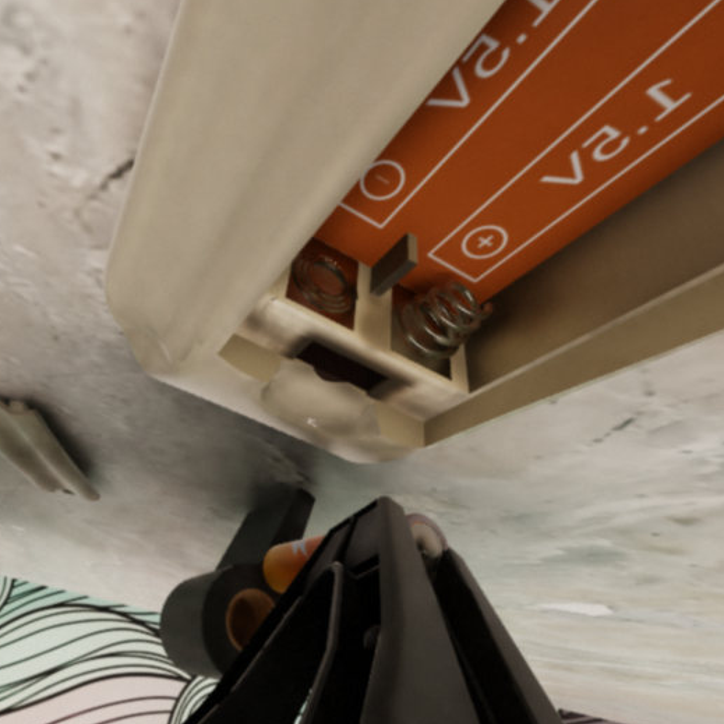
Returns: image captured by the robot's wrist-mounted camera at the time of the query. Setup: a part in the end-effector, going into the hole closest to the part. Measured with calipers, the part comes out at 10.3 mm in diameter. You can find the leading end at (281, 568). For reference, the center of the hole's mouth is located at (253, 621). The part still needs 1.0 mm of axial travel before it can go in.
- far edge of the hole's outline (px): (276, 617)
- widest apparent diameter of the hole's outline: 59 px
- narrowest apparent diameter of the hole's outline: 47 px
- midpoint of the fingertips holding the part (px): (396, 549)
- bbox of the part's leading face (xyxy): [261, 545, 300, 593]
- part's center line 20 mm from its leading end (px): (333, 560)
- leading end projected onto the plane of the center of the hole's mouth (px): (278, 569)
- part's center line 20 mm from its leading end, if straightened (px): (331, 557)
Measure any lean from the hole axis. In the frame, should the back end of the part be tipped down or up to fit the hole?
up
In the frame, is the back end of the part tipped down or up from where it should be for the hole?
down
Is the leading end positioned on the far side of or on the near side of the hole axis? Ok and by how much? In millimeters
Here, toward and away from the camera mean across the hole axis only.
far side, 8.4 mm
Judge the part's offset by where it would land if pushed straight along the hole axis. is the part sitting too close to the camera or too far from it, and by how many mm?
too far from the camera, 8.4 mm
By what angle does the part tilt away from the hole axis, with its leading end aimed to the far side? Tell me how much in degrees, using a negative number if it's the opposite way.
-1
